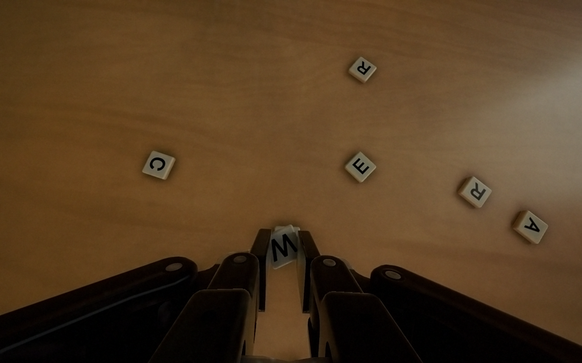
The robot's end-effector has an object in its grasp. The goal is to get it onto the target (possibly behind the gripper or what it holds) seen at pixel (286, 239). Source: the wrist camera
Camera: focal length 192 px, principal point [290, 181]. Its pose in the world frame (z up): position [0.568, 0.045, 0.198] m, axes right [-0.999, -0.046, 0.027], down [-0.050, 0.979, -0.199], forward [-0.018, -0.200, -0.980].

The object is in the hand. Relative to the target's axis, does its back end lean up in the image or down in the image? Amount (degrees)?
Unclear from this view: somewhere between 13 degrees up and 27 degrees down. I'd look again from closer, or from another side.

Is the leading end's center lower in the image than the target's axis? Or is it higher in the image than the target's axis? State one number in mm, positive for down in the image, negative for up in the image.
0.4

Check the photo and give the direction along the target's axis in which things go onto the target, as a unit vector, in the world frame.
[0.00, 0.00, -1.00]

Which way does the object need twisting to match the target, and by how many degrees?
Clockwise, 26°

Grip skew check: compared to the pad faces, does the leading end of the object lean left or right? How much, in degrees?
Unclear from this view: probably between 6 degrees left and 27 degrees right. A closer look or another angle would help.

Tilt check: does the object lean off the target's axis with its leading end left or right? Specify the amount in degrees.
Can't tell exactly from this view: probably between 7 degrees left and 34 degrees right. I'd look again from closer, or from another side.

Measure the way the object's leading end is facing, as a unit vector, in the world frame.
[0.02, 0.01, -1.00]
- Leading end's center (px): [282, 245]
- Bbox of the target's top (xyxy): [273, 225, 300, 253]
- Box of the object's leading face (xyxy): [261, 223, 304, 268]
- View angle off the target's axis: 5 degrees
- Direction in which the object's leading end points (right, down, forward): [-0.05, 0.21, 0.98]

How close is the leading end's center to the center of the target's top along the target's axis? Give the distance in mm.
Hard to tell when looking along the axis: probably 28 to 44 mm. A side view would settle it.
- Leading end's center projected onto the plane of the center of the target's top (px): [283, 240]
